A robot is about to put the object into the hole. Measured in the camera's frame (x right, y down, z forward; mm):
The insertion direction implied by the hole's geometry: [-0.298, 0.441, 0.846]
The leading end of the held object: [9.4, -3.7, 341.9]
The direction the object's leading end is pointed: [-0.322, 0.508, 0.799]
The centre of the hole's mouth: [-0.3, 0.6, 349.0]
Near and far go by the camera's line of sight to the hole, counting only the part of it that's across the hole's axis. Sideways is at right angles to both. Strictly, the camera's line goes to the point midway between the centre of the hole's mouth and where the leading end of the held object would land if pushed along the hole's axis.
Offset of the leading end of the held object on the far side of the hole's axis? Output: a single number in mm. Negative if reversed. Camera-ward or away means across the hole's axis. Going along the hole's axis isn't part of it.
4
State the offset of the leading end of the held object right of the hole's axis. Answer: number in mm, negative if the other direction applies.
5
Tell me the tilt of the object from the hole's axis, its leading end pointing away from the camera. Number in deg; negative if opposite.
-4.7
